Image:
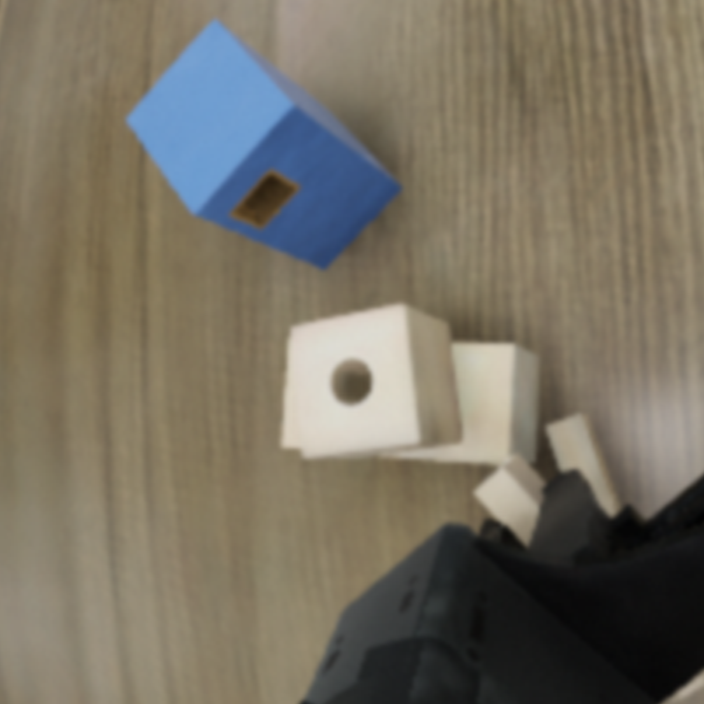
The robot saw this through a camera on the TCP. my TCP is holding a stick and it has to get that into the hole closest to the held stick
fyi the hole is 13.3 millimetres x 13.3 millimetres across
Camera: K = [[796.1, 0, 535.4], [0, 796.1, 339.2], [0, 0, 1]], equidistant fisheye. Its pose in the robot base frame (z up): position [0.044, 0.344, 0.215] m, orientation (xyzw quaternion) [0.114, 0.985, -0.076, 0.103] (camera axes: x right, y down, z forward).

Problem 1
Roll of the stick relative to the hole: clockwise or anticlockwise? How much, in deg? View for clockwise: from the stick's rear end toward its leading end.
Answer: Hard to tell from this view: somewhere between 13.0° clockwise and 24.0° anticlockwise. I'd look again from closer, or from another side.
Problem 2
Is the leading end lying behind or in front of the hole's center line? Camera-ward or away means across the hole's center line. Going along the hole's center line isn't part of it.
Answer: Behind
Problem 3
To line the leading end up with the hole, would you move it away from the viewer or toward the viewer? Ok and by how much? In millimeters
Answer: 7.1 mm toward
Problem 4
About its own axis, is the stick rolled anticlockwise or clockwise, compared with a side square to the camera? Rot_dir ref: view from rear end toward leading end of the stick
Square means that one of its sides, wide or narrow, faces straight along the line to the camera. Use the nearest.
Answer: Anticlockwise
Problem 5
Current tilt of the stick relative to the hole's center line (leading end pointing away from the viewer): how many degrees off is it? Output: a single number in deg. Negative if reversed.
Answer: -11.9
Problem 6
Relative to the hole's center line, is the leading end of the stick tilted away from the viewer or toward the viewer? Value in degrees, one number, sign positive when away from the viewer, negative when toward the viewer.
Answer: -11.9
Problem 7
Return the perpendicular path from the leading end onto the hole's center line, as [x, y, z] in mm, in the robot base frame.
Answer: [-1.6, -1.0, 6.9]
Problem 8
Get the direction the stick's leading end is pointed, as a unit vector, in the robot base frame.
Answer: [0.47, -0.86, 0.20]
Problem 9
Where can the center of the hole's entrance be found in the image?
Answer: x=265, y=200
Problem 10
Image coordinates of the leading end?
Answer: x=495, y=471
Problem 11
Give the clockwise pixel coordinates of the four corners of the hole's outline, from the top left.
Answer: x=269, y=173, x=296, y=188, x=262, y=225, x=234, y=212
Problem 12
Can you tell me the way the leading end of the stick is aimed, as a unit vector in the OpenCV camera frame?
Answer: [-0.67, -0.74, 0.04]
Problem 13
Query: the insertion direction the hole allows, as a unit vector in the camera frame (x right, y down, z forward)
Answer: [-0.67, -0.71, 0.24]
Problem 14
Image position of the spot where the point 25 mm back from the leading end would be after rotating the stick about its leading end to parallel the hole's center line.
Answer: x=570, y=555
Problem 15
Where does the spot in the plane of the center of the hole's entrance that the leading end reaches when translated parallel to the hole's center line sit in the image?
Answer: x=274, y=213
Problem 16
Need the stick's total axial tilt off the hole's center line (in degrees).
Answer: 11.9
